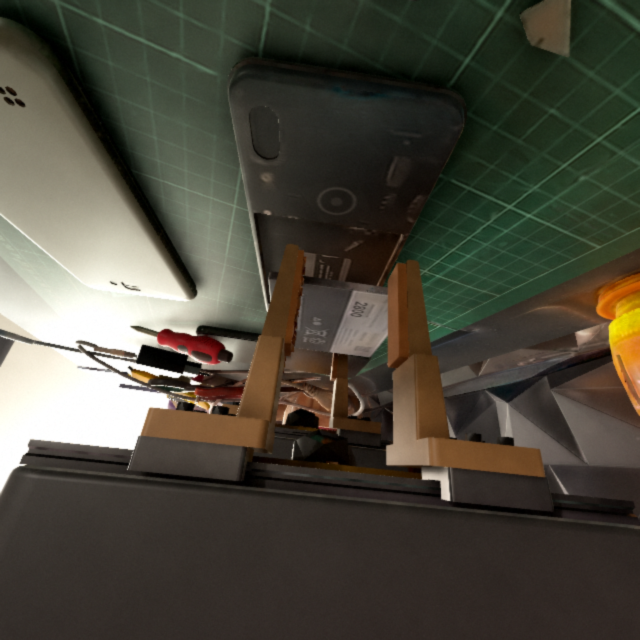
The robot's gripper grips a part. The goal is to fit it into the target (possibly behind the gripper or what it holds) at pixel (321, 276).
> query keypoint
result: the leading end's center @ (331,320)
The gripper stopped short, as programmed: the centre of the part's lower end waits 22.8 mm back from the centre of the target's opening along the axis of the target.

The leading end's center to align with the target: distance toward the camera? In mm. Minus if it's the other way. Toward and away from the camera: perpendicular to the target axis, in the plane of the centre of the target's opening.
3.9

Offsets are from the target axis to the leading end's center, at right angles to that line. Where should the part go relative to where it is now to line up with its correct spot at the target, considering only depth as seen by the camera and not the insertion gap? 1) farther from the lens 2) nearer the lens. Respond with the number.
2

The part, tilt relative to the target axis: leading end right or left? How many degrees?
Left, 1 degree

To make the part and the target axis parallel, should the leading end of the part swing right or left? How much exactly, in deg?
Right, 1 degree

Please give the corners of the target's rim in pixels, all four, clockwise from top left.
(252,212), (405,234), (364,316), (267,303)

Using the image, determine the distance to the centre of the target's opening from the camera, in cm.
16.5 cm

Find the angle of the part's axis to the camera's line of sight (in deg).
65 degrees

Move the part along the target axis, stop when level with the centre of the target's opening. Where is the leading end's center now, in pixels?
(335,282)
